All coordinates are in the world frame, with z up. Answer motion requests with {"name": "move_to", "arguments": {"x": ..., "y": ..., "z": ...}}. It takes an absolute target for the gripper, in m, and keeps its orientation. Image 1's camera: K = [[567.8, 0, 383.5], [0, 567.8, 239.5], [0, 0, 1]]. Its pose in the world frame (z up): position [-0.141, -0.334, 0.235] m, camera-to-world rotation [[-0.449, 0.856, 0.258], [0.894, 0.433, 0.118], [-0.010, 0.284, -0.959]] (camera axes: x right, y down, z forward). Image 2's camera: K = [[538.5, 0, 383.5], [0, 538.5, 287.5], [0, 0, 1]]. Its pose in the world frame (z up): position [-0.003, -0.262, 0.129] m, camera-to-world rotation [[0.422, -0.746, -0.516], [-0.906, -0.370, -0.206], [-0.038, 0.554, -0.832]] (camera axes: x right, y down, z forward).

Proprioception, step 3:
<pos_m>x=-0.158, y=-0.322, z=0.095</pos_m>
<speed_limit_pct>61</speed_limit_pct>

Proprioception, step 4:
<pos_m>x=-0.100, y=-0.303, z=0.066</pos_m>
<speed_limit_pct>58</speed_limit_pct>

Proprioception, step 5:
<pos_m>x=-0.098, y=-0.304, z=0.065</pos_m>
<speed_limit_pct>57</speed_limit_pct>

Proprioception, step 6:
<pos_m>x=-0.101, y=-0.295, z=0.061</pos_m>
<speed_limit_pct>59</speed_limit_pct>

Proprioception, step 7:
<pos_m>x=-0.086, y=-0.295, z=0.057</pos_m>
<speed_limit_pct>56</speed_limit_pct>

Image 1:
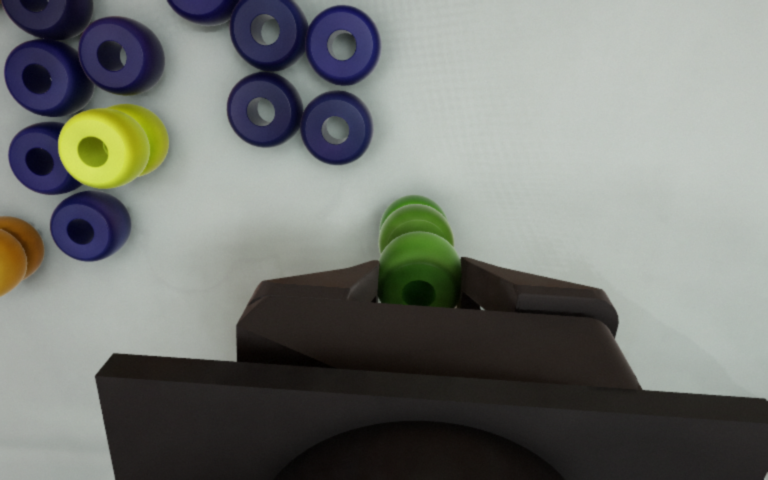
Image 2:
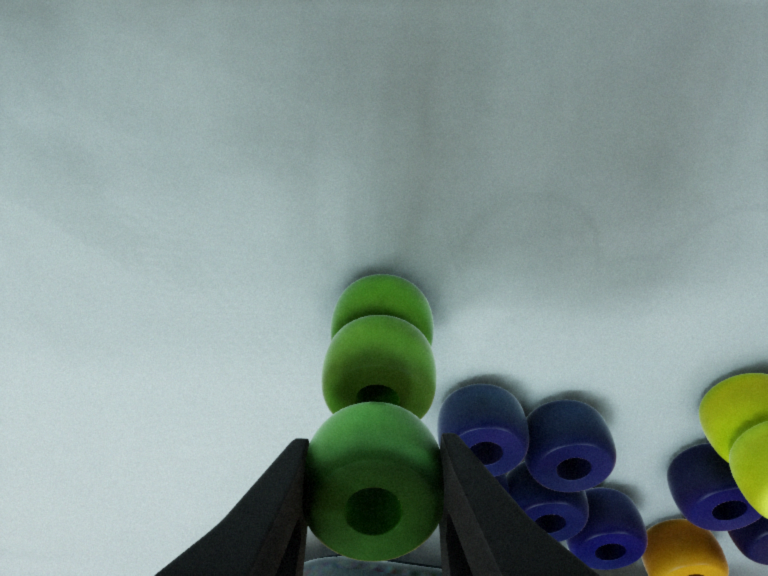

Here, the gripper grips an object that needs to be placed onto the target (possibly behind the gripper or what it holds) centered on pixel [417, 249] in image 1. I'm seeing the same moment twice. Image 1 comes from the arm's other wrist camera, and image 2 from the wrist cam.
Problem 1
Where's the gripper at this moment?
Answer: x=-0.086, y=-0.295, z=0.057

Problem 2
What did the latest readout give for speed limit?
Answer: 56%

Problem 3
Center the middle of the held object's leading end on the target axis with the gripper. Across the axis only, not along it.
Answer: {"name": "move_to", "arguments": {"x": -0.086, "y": -0.295, "z": 0.057}}
